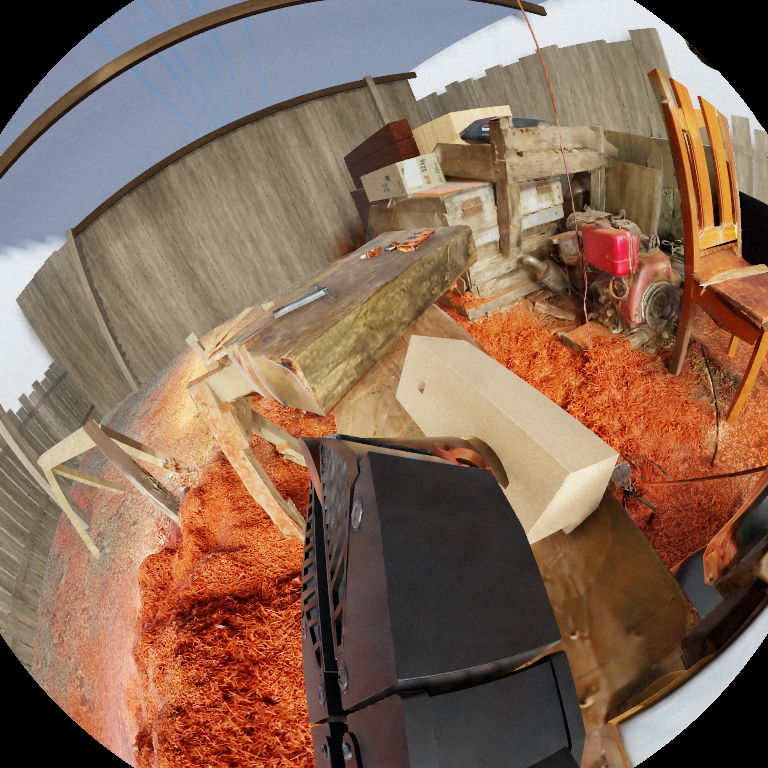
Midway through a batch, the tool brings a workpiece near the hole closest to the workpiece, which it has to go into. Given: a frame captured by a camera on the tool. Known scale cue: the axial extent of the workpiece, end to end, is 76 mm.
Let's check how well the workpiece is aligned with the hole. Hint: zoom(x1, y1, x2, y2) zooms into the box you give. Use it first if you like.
zoom(280, 210, 650, 580)
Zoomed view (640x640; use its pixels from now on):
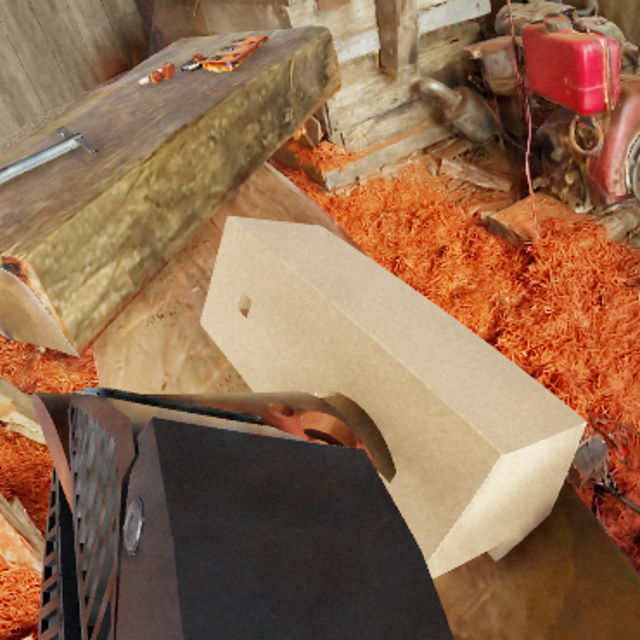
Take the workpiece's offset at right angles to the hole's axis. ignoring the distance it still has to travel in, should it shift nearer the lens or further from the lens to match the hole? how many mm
further from the lens, 5.2 mm
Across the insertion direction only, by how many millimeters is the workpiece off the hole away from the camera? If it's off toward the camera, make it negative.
-5.2 mm
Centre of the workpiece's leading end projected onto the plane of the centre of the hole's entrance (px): (369, 421)
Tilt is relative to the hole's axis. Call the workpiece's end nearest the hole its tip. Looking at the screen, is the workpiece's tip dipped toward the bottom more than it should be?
Yes
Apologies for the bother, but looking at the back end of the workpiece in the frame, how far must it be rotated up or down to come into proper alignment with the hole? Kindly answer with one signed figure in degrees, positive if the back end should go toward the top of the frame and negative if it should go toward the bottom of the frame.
-2°
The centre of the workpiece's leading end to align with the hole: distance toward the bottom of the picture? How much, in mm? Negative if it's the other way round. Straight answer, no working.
0.2
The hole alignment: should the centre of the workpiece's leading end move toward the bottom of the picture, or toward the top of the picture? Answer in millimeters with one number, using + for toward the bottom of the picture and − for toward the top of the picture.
0.2
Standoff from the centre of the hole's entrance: 10.8 mm
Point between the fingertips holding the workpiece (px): (133, 445)
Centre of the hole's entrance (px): (356, 424)
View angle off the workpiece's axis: 40 degrees
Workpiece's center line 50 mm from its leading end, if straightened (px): (158, 450)
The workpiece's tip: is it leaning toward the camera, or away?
away
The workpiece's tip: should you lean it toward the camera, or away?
toward
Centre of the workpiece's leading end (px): (339, 426)
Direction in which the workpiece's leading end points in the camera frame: [0.84, 0.09, 0.54]
